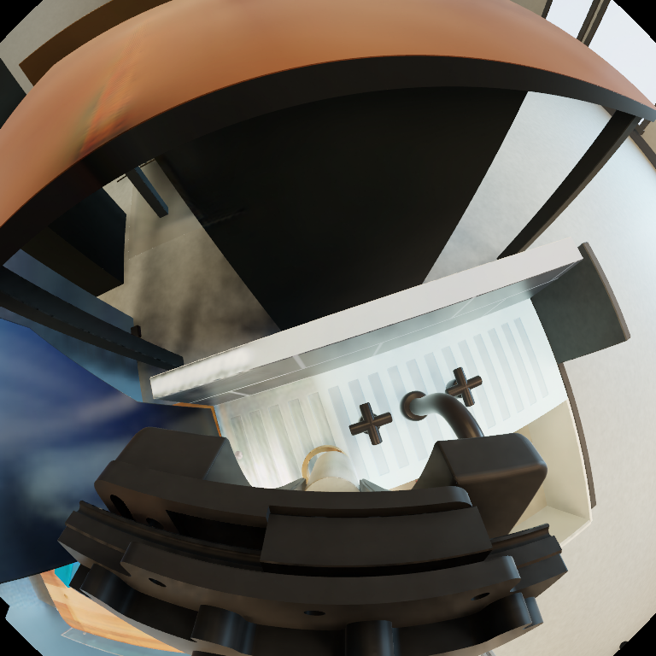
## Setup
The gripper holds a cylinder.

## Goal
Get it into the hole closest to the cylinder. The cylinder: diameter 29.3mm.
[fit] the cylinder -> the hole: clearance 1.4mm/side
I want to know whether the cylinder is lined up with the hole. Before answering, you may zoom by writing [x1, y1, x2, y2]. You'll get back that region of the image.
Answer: [280, 420, 380, 520]
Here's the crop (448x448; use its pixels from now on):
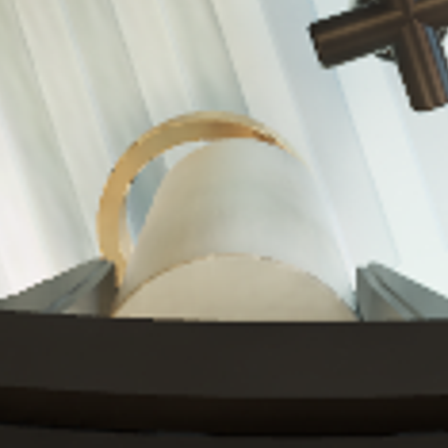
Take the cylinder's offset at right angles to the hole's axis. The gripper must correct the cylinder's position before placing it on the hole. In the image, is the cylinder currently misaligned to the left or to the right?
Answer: To the right
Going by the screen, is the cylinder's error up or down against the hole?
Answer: The error is up on the screen.
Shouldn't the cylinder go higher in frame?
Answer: No
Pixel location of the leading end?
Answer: (239, 222)
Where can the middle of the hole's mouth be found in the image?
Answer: (209, 228)
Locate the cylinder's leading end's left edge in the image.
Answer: (150, 221)
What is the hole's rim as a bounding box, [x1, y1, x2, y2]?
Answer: [119, 140, 300, 312]
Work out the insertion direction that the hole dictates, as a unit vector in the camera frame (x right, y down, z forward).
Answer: [0.03, 0.28, 0.96]
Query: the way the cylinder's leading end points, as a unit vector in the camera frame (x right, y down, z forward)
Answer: [0.02, 0.27, 0.96]
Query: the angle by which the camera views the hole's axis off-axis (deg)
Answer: 11 deg
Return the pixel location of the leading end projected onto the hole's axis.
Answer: (206, 246)
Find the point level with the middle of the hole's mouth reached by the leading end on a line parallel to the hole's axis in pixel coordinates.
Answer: (240, 205)
